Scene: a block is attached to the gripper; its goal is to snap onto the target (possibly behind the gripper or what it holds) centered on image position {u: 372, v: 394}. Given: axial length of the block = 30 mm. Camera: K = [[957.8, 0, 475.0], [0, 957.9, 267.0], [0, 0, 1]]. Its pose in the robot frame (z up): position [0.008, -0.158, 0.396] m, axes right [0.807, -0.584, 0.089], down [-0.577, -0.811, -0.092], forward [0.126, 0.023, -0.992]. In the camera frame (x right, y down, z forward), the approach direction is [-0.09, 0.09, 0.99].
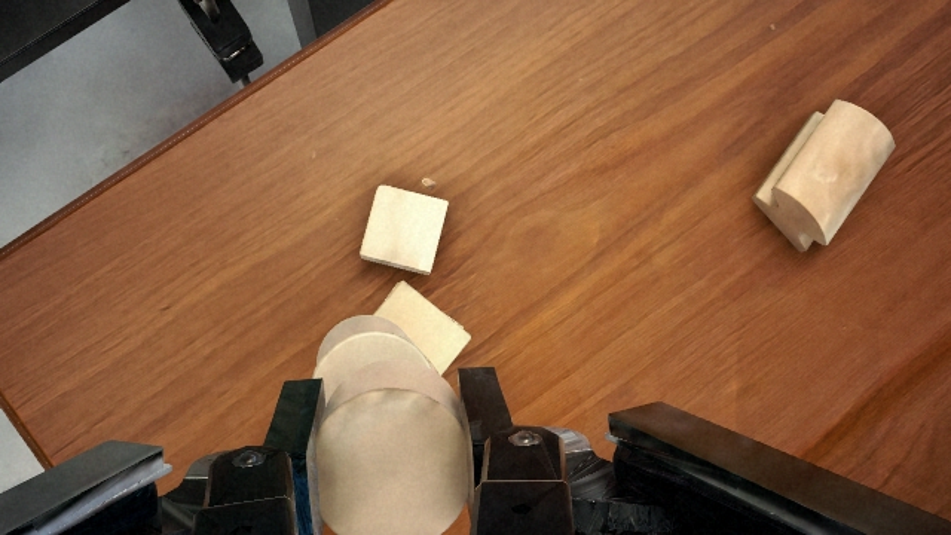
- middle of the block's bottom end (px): (394, 429)
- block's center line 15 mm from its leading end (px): (393, 448)
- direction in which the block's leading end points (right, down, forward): [-0.08, -0.07, 0.99]
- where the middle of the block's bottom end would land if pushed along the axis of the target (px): (393, 421)
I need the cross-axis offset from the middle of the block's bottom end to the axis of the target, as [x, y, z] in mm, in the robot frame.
[-0.2, 7.8, 0.0]
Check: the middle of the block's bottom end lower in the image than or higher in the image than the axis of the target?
lower
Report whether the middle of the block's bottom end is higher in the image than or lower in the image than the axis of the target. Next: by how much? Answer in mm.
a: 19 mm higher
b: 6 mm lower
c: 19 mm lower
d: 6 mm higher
b
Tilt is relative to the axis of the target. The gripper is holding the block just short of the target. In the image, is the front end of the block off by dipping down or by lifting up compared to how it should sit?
up
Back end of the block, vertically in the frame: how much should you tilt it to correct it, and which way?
9°, up
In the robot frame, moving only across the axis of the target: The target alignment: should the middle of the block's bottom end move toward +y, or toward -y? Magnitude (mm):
8 mm +y
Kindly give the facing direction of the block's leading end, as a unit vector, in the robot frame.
[0.10, 0.12, -0.99]
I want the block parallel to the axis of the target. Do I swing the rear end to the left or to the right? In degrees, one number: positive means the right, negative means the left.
1
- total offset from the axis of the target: 8 mm
